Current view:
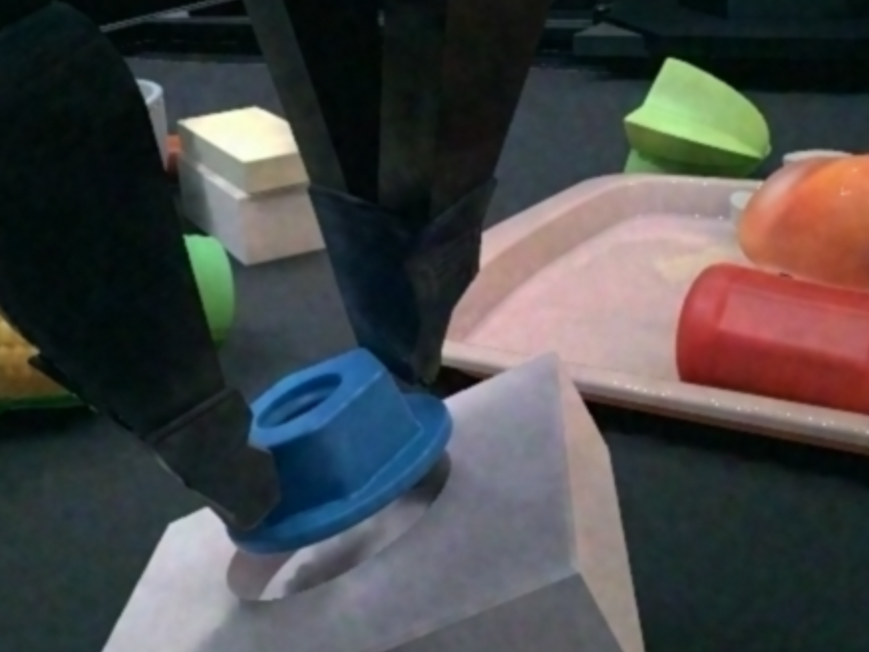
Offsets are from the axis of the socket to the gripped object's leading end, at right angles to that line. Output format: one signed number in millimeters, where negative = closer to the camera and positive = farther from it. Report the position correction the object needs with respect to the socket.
2.1
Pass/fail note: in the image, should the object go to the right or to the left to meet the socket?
To the left
